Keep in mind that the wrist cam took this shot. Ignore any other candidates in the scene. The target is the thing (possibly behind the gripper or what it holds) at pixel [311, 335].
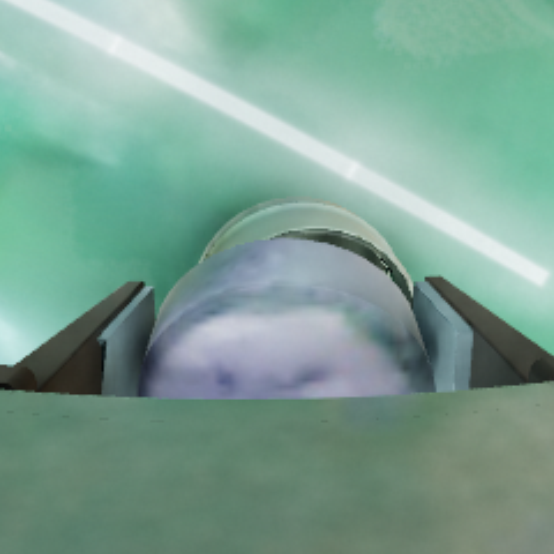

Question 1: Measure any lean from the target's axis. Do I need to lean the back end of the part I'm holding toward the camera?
Yes.
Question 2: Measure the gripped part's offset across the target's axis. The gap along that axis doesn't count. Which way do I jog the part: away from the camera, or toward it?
away
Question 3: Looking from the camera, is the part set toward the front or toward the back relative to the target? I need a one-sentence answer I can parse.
It is set toward the front.
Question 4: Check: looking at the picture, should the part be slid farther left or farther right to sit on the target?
Farther right
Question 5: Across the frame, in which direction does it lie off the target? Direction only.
left
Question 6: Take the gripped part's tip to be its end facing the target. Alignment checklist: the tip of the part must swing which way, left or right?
left
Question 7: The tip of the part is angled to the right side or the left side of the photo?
It is angled to the right side.
